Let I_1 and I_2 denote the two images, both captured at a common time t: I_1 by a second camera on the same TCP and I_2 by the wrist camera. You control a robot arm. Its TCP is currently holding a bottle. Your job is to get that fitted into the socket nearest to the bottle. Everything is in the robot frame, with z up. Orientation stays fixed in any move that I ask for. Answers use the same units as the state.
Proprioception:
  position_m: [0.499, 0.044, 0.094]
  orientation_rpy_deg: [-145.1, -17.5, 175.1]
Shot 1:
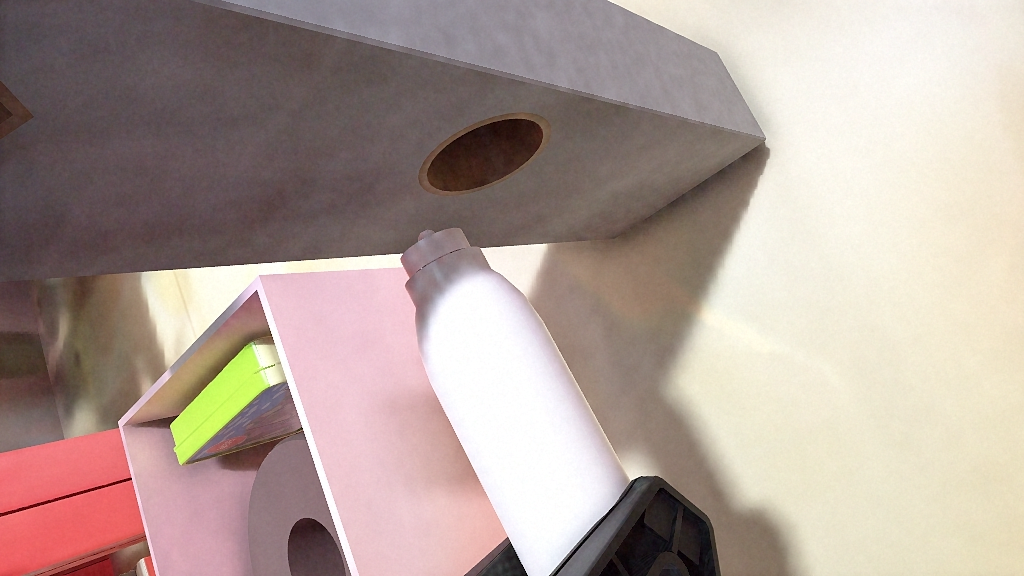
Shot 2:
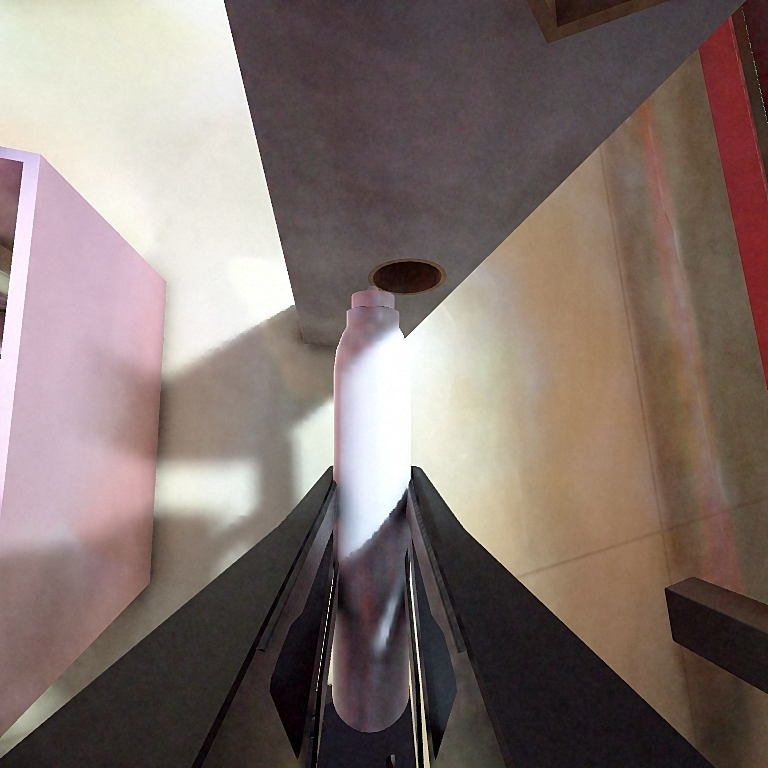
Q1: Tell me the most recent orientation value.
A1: [-145.1, -17.5, 175.1]
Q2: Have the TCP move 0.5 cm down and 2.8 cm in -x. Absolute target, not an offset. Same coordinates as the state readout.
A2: [0.471, 0.044, 0.089]
